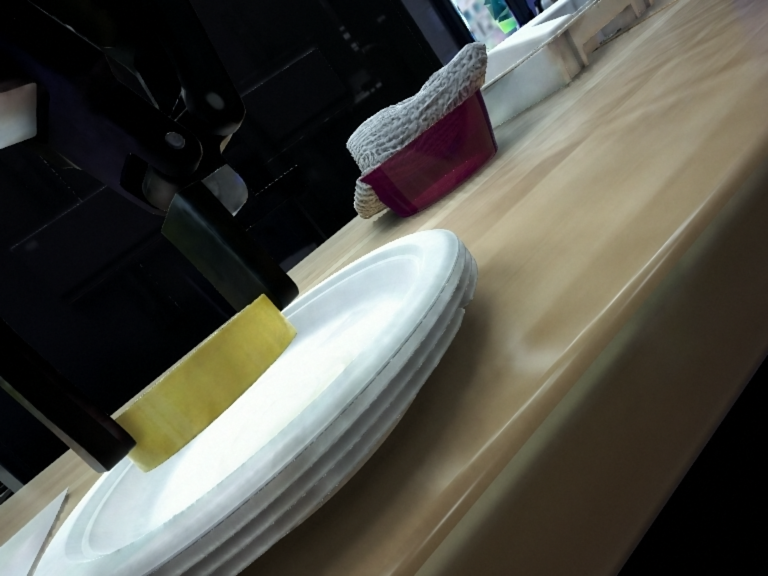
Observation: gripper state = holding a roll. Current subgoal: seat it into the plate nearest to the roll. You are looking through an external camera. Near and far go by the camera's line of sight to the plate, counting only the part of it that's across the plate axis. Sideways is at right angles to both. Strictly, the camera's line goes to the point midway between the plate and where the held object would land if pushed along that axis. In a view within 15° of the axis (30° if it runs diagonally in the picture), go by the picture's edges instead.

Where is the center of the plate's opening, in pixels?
(259, 367)
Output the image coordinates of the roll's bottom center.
(225, 394)
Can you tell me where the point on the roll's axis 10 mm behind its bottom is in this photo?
(196, 365)
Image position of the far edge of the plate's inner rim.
(236, 349)
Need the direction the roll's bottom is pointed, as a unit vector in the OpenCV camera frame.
[0.64, 0.75, 0.16]
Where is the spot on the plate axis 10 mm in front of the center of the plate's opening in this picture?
(239, 344)
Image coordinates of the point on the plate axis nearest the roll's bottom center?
(243, 349)
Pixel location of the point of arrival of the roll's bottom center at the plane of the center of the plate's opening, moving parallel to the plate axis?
(247, 418)
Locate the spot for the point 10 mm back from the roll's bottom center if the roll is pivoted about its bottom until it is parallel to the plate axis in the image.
(197, 364)
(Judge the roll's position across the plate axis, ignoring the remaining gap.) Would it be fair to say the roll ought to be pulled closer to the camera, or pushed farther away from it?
pushed
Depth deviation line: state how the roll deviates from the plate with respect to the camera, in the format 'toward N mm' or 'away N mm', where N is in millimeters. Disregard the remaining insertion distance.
toward 38.2 mm
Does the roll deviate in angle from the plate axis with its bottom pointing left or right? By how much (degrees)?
1 deg right
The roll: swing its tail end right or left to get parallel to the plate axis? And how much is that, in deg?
1 deg right
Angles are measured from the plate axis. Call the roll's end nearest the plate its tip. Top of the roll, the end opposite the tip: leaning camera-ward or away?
Away
